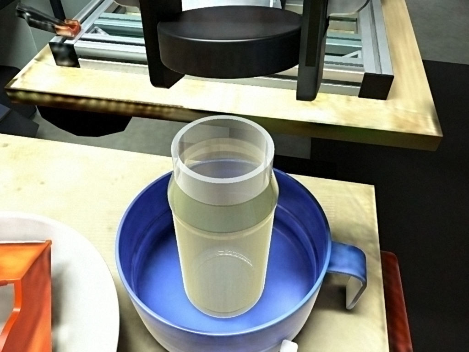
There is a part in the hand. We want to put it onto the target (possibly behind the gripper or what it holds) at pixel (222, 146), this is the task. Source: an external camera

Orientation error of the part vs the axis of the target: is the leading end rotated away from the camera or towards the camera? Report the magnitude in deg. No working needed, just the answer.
Towards, 11°

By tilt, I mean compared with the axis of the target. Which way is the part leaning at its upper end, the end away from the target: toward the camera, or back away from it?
Back away from it

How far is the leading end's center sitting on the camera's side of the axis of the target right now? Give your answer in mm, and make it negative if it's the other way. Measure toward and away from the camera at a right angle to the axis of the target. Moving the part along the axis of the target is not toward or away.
-10.8

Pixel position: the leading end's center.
[232, 53]

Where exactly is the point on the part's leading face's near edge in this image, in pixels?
[233, 79]

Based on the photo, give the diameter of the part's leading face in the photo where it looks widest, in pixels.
144 px

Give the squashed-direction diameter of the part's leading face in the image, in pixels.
44 px

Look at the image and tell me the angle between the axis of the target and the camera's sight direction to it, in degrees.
49°

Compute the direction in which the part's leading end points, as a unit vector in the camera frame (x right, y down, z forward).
[0.02, 0.83, 0.56]

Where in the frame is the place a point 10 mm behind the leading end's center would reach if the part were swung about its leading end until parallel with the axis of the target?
[233, 26]

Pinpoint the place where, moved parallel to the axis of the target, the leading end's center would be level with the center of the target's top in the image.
[231, 128]
